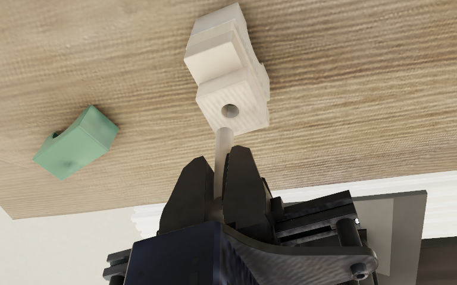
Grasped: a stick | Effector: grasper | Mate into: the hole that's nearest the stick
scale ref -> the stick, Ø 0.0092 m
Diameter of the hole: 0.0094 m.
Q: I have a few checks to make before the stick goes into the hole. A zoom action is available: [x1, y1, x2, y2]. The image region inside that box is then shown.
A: [180, 60, 290, 170]
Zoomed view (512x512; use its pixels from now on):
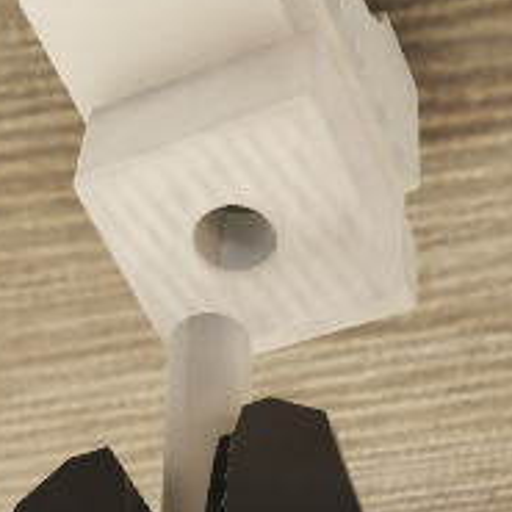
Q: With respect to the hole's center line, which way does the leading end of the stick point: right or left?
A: Left
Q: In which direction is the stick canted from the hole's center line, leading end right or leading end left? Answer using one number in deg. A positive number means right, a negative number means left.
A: -4
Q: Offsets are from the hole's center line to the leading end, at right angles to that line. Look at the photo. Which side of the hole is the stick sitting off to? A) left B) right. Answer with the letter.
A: A
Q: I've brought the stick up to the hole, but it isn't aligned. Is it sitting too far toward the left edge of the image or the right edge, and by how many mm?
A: The left edge, 1.5 mm
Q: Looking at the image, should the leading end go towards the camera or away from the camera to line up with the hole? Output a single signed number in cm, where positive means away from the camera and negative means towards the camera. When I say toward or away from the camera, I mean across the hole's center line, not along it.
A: -0.32
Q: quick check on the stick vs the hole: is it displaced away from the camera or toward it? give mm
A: away from the camera, 3.2 mm
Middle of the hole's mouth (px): (234, 241)
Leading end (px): (209, 343)
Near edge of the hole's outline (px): (238, 207)
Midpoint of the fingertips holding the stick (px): (211, 500)
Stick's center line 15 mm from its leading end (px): (208, 432)
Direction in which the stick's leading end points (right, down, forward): [0.00, -0.64, 0.77]
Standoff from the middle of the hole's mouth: 1.54 cm
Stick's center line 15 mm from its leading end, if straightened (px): (198, 432)
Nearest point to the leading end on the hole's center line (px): (225, 322)
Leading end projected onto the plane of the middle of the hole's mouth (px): (219, 262)
